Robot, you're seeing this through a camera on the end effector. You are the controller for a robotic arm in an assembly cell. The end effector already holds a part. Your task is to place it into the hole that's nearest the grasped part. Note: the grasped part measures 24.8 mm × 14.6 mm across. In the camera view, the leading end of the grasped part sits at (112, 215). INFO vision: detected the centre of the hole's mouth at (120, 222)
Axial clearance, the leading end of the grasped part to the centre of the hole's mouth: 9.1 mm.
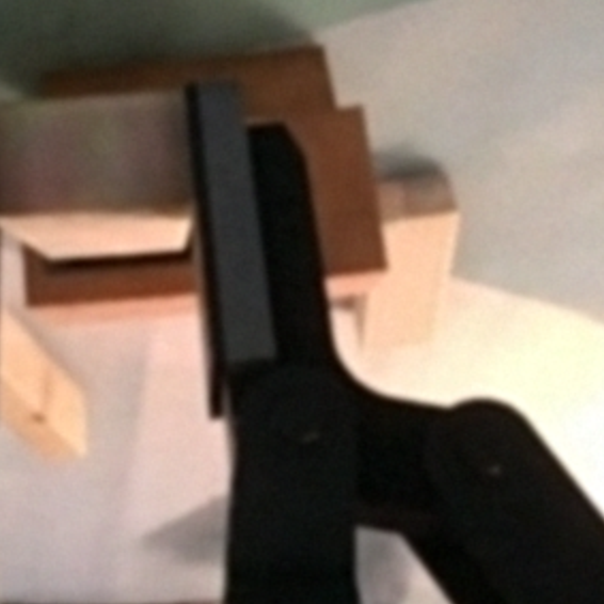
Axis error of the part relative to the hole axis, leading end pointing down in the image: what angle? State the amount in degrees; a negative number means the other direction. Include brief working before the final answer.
Leading end at (112, 215)
50 mm back along its center line: (97, 181)
If it were straight, that would be at (81, 148)
The difference has a component of 32.4 px down in the image
At about 6.81 px/mm, that's 32.4 / 6.81 = 4.8 mm
Its back end leans asin(4.8 / 50) = 6° that way, so its leading end points up in the image
Answer: -6
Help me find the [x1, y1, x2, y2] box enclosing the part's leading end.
[42, 171, 184, 258]
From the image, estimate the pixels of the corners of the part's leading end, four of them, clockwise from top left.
(42, 180), (177, 171), (184, 248), (47, 258)
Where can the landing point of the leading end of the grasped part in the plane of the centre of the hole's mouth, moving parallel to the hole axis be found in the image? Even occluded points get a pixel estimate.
(117, 224)
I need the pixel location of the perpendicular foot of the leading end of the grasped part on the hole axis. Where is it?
(116, 213)
